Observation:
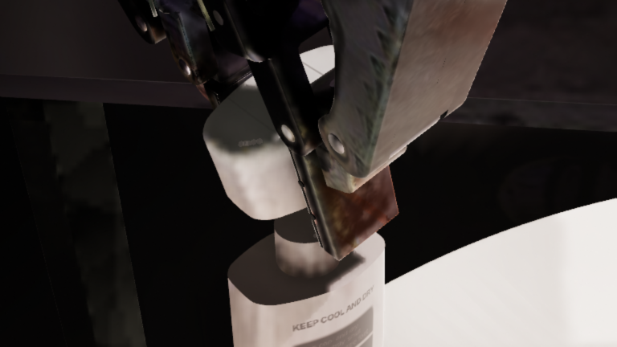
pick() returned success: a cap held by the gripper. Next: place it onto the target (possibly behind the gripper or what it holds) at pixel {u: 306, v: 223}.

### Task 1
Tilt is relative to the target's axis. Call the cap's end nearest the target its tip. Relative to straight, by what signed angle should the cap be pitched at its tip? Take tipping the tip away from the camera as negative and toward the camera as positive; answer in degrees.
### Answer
+11°

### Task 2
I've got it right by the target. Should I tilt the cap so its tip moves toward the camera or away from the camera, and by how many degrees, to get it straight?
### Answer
Tip toward the camera, 11°

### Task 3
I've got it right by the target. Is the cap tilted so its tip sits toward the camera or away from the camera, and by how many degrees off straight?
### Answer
Tip away from the camera, 11°

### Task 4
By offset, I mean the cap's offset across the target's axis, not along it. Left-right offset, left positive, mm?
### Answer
-1 mm

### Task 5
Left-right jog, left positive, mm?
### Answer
1 mm

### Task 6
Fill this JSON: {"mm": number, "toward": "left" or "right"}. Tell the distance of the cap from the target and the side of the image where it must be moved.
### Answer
{"mm": 1, "toward": "left"}

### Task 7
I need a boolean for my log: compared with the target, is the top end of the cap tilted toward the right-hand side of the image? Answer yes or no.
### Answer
no

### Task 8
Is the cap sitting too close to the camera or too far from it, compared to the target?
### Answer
Too far
